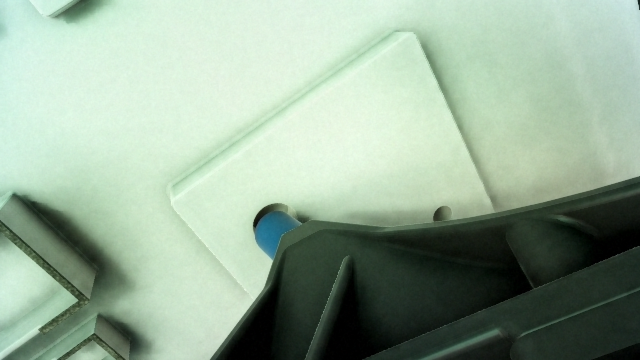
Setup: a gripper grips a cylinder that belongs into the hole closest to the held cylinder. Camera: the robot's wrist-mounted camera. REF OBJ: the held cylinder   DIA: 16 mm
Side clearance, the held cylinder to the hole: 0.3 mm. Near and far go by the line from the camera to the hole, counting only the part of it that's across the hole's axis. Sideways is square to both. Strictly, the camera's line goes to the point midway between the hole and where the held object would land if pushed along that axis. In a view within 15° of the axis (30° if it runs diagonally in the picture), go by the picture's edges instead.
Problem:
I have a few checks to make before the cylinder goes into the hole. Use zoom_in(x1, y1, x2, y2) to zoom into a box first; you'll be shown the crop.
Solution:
zoom_in(230, 170, 330, 270)
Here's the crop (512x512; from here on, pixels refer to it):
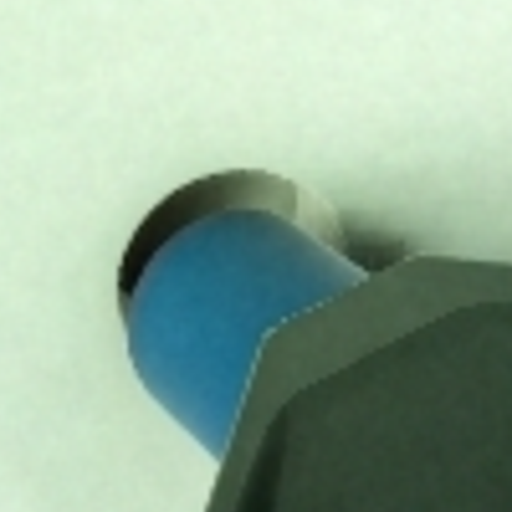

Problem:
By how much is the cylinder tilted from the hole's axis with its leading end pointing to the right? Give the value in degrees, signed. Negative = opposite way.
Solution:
-9

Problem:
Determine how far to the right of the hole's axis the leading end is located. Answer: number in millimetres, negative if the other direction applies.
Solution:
-1.5

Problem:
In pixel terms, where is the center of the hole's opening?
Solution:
(234, 280)

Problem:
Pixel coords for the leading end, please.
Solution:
(230, 315)

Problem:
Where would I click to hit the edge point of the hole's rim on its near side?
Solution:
(180, 188)

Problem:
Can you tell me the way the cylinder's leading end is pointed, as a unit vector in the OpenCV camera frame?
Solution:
[-0.45, -0.19, 0.87]

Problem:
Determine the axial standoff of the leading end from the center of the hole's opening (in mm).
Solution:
3.2 mm

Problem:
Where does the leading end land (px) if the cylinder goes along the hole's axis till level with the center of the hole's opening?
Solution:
(220, 298)
